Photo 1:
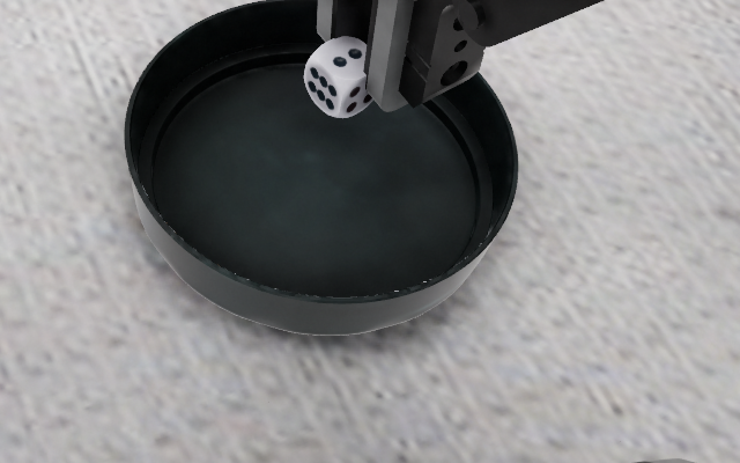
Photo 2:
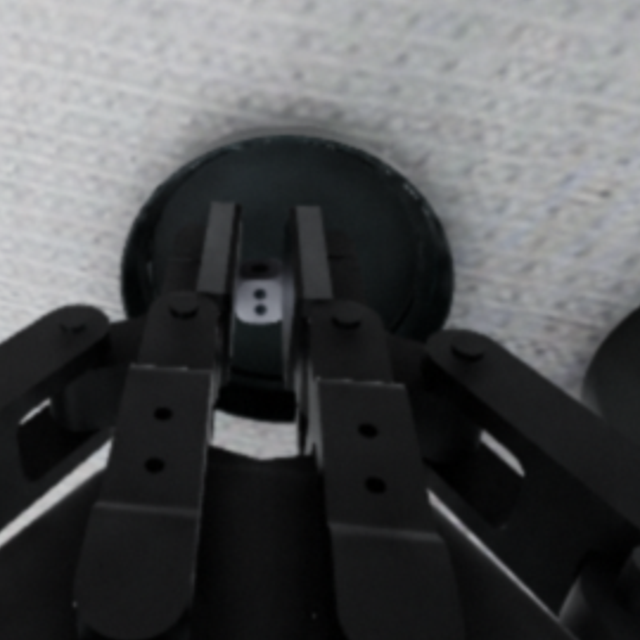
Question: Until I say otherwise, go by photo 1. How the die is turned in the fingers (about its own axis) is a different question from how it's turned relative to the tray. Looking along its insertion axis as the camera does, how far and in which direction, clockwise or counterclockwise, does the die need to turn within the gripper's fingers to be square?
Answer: It needs to turn 6° clockwise in the fingers.
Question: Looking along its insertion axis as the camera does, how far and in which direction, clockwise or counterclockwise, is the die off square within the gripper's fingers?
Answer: It's 6° counterclockwise off square in the fingers.
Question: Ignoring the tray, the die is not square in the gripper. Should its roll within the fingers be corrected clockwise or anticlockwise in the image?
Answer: Clockwise
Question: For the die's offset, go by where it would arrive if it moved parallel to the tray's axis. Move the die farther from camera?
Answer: No
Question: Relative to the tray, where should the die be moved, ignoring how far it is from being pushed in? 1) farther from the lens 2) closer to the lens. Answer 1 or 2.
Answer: 2
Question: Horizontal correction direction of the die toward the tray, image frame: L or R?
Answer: L
